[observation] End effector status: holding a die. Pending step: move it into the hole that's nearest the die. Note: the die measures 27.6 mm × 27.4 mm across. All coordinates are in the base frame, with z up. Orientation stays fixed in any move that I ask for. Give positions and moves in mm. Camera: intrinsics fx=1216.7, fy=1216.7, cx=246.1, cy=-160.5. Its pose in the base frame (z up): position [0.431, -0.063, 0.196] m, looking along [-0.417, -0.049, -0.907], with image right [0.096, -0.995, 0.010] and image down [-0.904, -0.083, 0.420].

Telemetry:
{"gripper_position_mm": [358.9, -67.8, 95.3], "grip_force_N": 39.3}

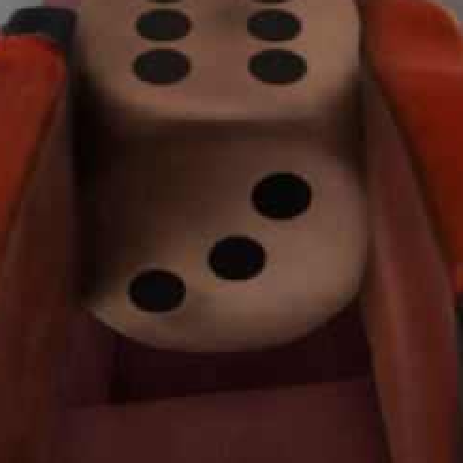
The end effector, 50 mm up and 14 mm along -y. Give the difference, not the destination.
[0.0, -14.0, 50.0]
